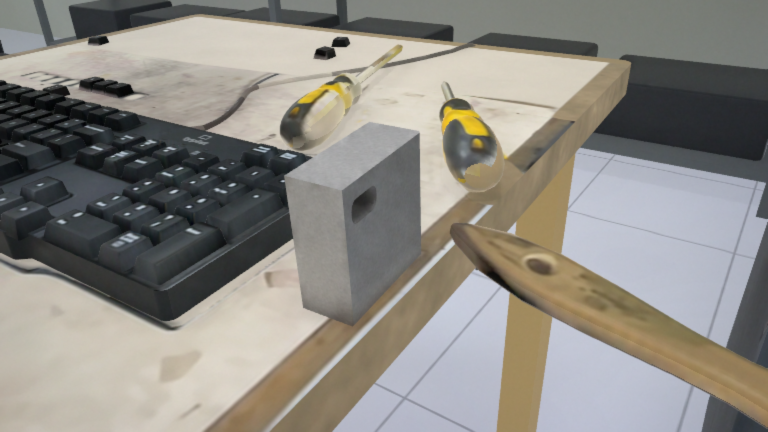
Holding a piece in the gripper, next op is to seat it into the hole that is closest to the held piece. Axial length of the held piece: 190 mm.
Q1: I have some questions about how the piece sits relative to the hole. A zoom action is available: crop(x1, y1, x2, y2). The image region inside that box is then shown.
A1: crop(280, 120, 590, 430)
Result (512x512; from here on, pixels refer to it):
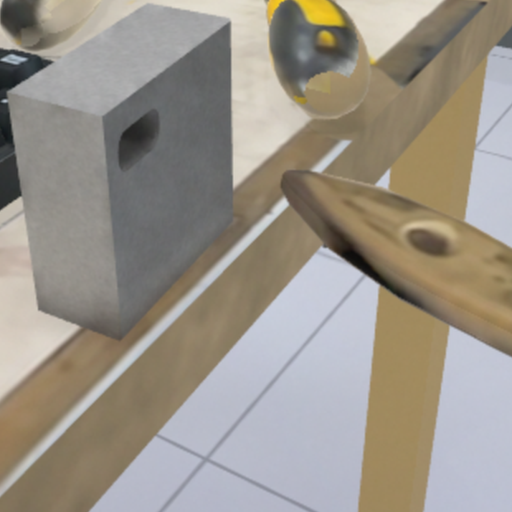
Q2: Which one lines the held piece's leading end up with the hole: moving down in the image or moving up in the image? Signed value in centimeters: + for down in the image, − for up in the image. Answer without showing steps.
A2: -0.02
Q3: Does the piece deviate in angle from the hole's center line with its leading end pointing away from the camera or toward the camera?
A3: Away
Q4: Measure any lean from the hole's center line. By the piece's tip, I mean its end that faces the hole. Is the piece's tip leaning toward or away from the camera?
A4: It's leaning away from the camera.
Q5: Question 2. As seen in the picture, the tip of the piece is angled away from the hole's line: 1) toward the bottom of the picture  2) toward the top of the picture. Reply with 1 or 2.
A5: 2
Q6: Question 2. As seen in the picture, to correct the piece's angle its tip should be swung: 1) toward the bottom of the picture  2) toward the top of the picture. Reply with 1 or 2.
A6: 1
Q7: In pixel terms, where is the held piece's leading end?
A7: [284, 179]
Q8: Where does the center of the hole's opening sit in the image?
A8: [139, 139]
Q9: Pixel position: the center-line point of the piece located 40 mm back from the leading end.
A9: [462, 270]
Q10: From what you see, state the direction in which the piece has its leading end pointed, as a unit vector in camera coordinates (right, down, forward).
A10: [-0.74, -0.40, 0.54]
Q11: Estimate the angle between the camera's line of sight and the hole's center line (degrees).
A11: 60°
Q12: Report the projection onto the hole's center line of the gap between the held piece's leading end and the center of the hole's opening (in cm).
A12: 3.47 cm
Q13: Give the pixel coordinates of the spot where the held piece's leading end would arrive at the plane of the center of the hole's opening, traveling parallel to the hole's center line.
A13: [140, 141]
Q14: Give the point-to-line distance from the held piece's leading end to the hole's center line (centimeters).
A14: 0.05 cm
